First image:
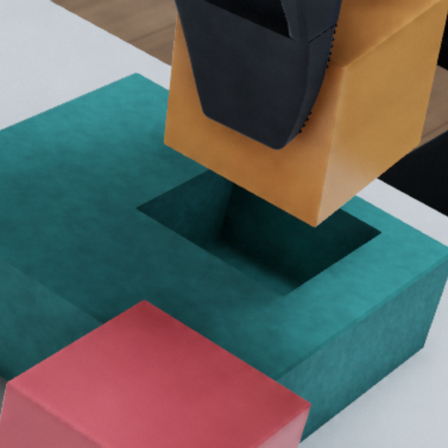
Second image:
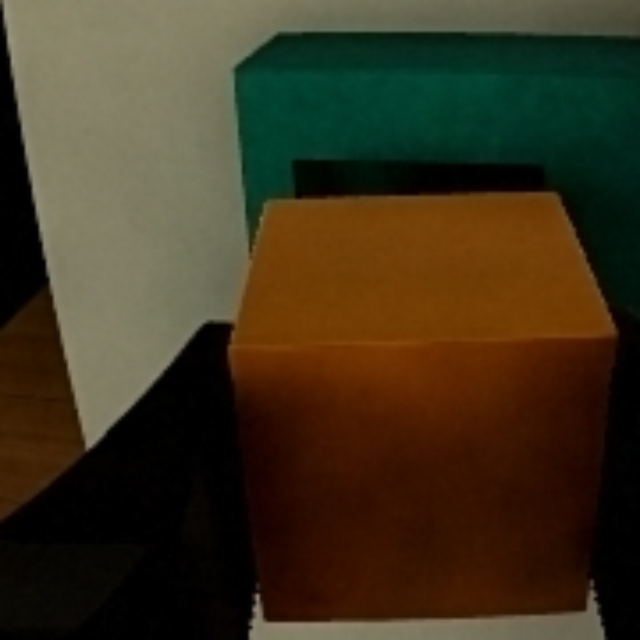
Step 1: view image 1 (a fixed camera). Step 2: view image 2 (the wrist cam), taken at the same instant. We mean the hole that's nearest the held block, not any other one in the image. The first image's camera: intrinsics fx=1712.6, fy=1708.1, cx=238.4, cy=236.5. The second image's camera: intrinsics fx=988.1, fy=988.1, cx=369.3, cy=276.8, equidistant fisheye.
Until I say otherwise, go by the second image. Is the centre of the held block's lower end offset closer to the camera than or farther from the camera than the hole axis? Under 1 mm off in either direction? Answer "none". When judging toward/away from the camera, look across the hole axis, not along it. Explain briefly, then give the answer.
The second image: leading end at [415, 322], hole at [419, 277]
The first image: leading end at [293, 144], hole at [261, 220]
Let g be the gap along the axis, d the offset away from the second image's camera, and s the offset to the right in the second image
s ≈ 1.3 mm
In the second image it looks 6.4 mm out along the axis: 0.45 g + 0.89 d - 0.01 s = 6.4
In the first image it looks 17.6 mm out along the axis: 0.85 g + 0.36 d - 0.38 s = 17.6
Solving: g = 23.2 mm, d = -4.5 mm
=> closer
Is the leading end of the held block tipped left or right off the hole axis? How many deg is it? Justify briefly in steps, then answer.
Leading end at [415, 322]
30 mm back along its center line: [422, 444]
If it were straight, that would be at [380, 441]
The difference has a component of 41.0 px right
At about 8.43 px/mm, that's 41.0 / 8.43 = 4.9 mm
Its back end leans asin(4.9 / 30) = 9° that way, so its leading end points left
=> 9° left
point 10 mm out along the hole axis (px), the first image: [271, 183]
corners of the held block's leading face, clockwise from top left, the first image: [162, 144], [274, 68], [420, 144], [314, 229]
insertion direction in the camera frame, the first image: [-0.22, 0.82, 0.53]
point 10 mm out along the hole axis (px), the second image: [411, 304]
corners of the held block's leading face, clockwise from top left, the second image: [265, 198], [559, 190], [545, 430], [287, 437]
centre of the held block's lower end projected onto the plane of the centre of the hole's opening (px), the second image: [433, 256]
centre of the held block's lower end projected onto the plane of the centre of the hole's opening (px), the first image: [268, 232]
